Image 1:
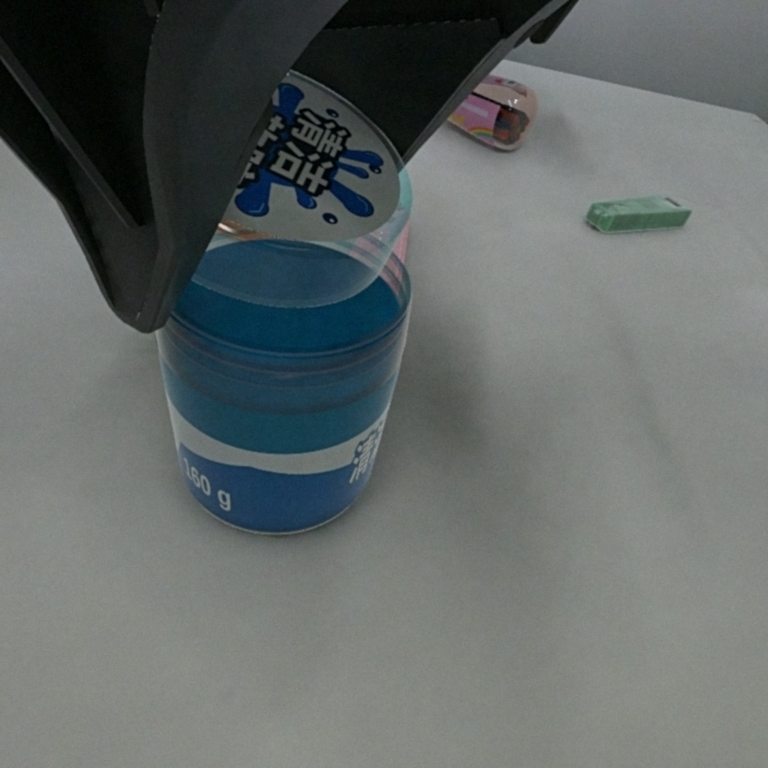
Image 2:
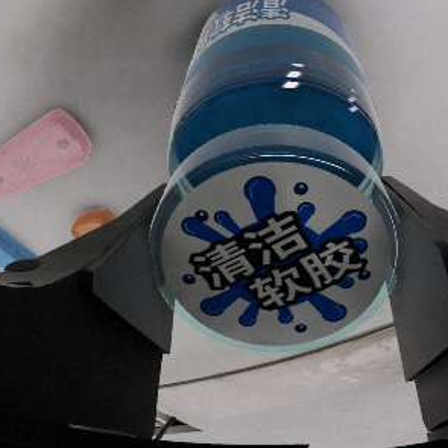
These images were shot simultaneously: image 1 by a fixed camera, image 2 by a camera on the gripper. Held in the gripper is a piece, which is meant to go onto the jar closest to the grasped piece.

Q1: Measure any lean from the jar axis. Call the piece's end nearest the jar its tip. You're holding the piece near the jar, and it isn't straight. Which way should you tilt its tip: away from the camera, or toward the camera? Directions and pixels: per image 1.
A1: toward
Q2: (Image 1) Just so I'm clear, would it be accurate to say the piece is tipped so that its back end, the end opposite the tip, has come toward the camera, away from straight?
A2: Yes
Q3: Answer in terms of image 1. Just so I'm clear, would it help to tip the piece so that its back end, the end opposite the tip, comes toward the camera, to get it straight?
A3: No
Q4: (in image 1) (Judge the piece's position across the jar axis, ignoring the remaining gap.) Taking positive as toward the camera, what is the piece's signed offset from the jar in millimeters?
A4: -7.2 mm
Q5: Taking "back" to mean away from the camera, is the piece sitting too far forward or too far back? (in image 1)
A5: too far back
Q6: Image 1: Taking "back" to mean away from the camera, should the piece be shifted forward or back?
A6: forward
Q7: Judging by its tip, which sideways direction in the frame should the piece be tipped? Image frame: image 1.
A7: Right
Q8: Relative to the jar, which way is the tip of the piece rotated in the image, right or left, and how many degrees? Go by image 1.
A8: Left, 12 degrees
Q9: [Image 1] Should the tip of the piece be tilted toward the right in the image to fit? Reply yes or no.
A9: yes
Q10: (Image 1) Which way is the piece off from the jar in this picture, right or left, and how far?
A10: Left, 6.7 mm
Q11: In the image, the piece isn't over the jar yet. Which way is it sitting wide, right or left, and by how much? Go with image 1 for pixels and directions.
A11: Left, 6.7 mm
